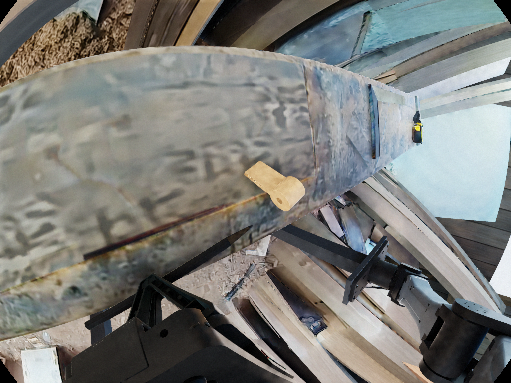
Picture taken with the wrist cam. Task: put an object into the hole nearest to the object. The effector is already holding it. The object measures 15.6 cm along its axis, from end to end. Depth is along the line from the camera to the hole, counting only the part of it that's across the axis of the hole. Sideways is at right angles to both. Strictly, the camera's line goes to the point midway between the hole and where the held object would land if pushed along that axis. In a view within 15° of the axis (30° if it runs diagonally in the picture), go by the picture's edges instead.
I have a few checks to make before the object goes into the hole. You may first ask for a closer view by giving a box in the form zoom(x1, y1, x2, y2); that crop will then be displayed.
zoom(210, 170, 310, 270)
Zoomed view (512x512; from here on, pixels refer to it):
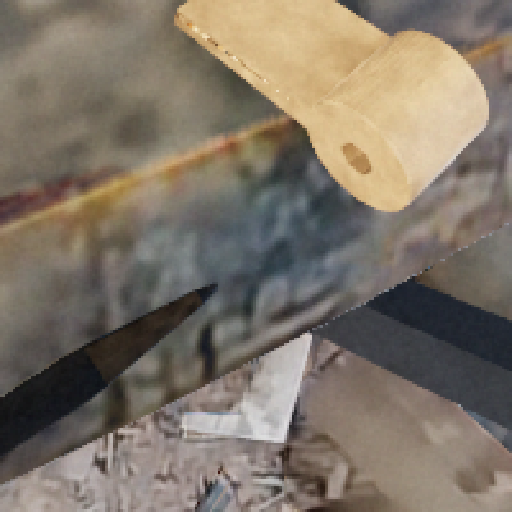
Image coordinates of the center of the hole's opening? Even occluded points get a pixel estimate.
(357, 159)
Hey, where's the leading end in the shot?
(216, 285)
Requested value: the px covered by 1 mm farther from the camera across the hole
3.1
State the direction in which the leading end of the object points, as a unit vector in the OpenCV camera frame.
[0.81, -0.51, 0.29]
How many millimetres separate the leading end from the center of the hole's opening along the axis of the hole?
29.1 mm
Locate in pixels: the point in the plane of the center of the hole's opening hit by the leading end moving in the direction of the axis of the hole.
(356, 156)
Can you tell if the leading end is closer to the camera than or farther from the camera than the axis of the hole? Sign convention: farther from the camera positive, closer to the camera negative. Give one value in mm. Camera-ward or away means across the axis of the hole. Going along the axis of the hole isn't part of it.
-0.3
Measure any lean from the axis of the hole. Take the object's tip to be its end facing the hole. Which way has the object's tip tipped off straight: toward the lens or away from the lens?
Toward the lens, by 6°.
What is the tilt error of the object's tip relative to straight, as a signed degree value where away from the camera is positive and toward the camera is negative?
-6°
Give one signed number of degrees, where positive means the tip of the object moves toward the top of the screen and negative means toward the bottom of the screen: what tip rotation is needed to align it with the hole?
8
